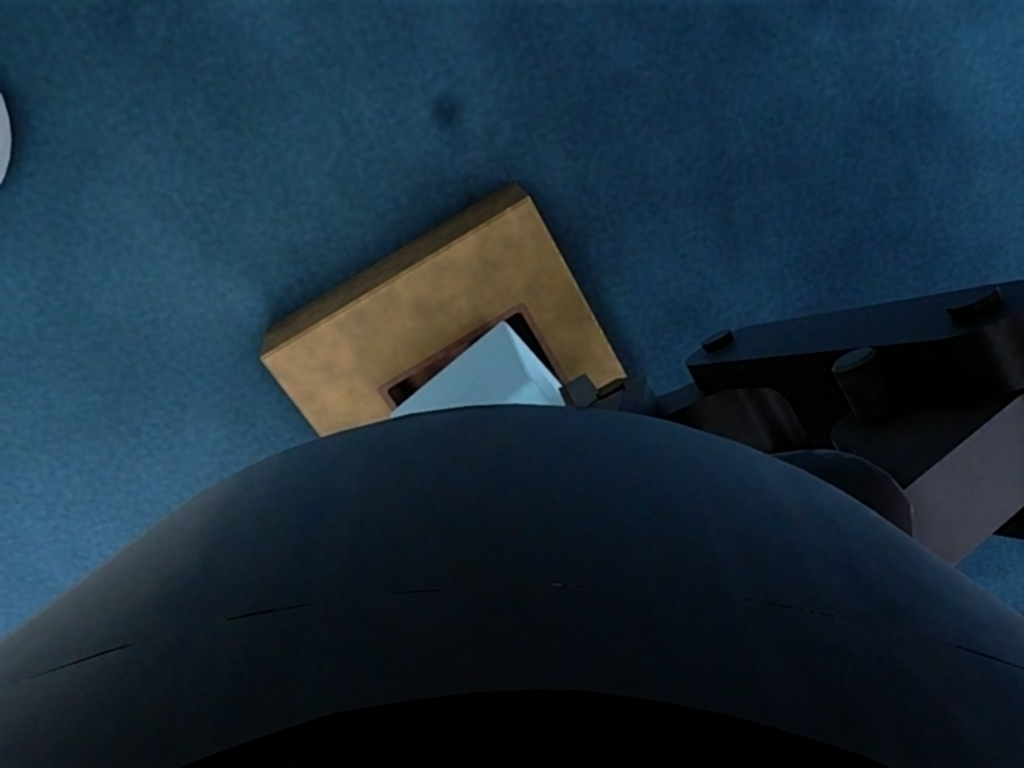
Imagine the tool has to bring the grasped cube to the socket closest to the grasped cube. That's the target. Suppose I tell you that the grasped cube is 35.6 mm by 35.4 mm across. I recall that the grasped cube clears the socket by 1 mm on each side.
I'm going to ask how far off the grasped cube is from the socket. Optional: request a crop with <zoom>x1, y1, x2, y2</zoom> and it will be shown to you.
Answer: <zoom>240, 210, 610, 580</zoom>
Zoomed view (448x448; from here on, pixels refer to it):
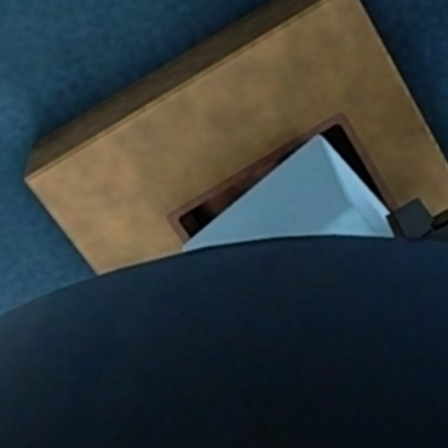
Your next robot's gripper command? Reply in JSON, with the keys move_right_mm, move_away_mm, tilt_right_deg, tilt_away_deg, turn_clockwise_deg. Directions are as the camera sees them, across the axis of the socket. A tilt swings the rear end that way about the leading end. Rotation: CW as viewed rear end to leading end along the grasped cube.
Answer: {"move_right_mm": 0.1, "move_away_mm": 0.1, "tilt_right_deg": 1, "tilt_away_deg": 1, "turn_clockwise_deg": 10}
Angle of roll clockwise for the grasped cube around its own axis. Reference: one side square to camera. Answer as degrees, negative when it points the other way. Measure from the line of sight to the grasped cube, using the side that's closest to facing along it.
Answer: -23.1
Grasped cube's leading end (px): (305, 249)
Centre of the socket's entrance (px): (303, 241)
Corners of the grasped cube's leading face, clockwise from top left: (180, 245), (318, 131), (425, 252), (293, 356)
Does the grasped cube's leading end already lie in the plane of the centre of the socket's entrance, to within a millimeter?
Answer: No
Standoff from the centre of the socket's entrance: 4 mm
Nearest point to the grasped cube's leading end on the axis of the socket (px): (306, 249)
